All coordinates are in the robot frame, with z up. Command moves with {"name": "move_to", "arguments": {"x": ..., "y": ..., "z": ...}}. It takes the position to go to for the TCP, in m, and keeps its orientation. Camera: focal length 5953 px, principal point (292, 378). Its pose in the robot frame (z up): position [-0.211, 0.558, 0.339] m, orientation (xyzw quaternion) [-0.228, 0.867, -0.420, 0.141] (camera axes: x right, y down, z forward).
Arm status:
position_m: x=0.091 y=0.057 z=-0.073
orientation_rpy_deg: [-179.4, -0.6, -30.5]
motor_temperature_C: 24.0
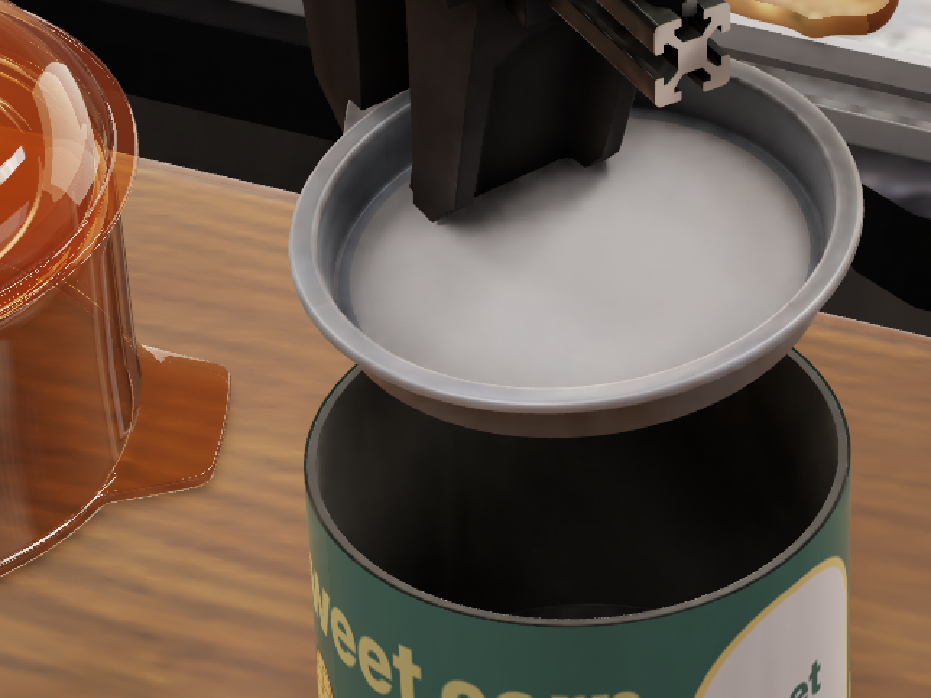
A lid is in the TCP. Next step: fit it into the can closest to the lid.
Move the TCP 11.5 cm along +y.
{"name": "move_to", "arguments": {"x": 0.091, "y": 0.172, "z": -0.073}}
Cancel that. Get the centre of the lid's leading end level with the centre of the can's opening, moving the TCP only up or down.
{"name": "move_to", "arguments": {"x": 0.091, "y": 0.057, "z": -0.096}}
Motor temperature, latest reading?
24.0 C
